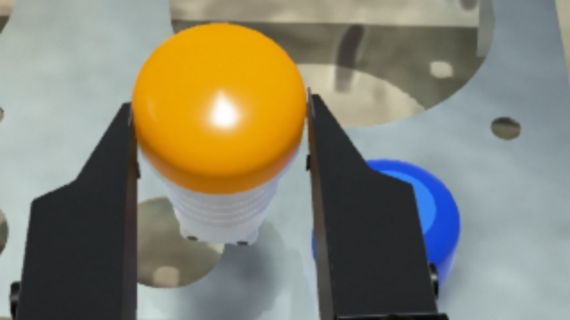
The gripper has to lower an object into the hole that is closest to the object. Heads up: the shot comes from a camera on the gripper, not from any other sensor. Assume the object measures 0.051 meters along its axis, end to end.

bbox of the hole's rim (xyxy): [110, 196, 224, 288]
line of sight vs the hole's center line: 36 deg
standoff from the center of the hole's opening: 3 mm
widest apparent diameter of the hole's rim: 114 px
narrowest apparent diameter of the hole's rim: 92 px

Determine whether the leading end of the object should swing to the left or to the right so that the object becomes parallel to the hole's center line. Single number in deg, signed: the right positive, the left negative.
0

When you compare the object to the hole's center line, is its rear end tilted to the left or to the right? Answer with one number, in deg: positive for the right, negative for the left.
0
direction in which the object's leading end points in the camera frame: [-0.04, 0.40, 0.91]

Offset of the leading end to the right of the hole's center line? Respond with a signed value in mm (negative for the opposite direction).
10

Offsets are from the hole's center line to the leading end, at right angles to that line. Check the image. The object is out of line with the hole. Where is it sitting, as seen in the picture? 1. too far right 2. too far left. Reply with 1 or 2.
1
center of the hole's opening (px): (167, 241)
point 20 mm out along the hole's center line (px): (162, 174)

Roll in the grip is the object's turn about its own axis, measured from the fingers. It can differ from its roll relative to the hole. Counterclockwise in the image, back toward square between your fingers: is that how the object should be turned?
Yes
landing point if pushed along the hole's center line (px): (221, 227)
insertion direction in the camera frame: [-0.03, 0.61, 0.79]

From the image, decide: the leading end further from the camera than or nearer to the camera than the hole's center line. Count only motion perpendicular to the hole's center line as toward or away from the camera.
further

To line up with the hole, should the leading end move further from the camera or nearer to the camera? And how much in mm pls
nearer, 3 mm

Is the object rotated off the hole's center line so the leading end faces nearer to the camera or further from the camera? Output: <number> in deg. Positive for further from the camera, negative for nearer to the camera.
14

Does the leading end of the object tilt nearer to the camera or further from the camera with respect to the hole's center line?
further
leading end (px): (221, 218)
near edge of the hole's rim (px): (168, 288)
